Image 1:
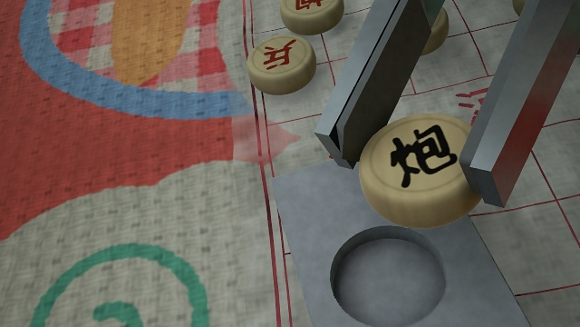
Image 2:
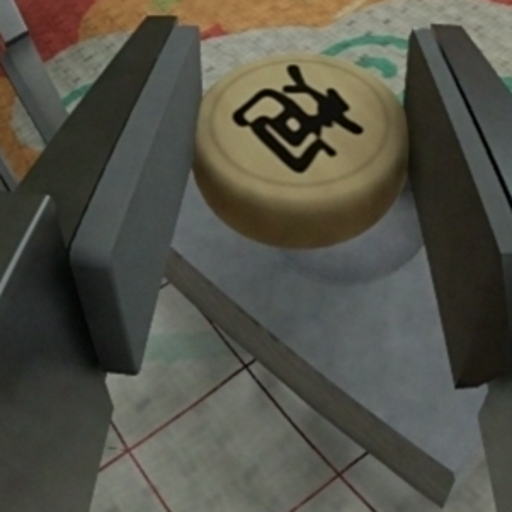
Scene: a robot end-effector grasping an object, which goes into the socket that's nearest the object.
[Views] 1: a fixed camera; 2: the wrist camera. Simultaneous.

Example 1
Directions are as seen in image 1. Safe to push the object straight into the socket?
Not yet. Tilt the object's back end 7° right and 5° closer to the camera, pivoting on its lower end. Move the object 10.8 mm left and 8.1 mm closer to the camera. Then slide it straight in.
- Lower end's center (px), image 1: [426, 185]
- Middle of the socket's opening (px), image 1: [387, 273]
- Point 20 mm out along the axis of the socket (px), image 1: [382, 231]
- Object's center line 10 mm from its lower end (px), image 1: [420, 155]
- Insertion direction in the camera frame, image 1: [0.18, 0.64, 0.75]
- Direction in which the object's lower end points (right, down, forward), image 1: [0.29, 0.68, 0.67]
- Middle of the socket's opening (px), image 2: [350, 212]
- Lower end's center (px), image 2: [299, 173]
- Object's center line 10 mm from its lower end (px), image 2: [300, 121]
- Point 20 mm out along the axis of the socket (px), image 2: [340, 135]
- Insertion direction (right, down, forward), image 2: [0.14, 0.73, 0.67]
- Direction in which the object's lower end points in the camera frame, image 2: [-0.01, 0.72, 0.69]
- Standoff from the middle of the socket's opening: 25.8 mm
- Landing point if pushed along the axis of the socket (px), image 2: [320, 272]
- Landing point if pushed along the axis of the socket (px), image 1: [427, 245]
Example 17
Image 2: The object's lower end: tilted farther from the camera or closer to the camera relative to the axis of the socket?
Farther
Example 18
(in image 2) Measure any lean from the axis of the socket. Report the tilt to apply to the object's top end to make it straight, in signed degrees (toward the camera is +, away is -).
-2°
